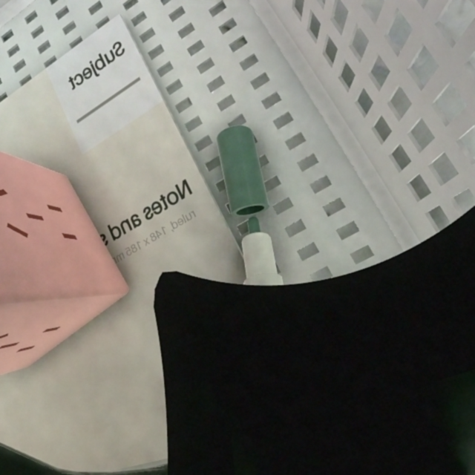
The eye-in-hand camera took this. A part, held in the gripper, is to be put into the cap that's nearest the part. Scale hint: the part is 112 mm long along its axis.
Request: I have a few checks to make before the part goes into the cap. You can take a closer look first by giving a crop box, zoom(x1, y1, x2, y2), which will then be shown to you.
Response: zoom(180, 180, 320, 320)
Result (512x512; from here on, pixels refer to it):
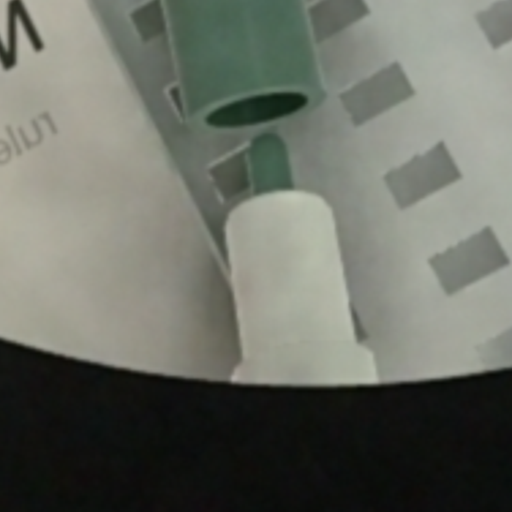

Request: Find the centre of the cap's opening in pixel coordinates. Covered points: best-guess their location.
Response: [256, 110]

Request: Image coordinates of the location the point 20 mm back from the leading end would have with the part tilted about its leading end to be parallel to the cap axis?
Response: [309, 346]

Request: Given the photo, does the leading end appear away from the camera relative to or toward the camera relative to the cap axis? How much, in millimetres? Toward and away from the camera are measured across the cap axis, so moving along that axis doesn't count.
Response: Toward, 2.3 mm

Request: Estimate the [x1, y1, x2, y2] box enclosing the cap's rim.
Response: [204, 91, 308, 127]

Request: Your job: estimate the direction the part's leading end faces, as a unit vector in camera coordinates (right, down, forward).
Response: [-0.12, -0.88, 0.46]

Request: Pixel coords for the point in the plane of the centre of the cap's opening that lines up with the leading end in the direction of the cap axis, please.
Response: [257, 103]

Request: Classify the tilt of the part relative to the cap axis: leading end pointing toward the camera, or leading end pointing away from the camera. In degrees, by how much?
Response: Away, 16°

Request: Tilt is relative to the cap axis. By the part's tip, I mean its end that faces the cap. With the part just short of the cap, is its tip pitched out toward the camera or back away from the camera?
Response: Back away from the camera

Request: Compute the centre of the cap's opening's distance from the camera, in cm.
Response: 12.7 cm

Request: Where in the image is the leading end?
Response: [264, 137]

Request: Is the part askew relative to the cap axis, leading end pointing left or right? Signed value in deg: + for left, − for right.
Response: -2

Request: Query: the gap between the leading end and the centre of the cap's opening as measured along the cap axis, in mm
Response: 3.4 mm
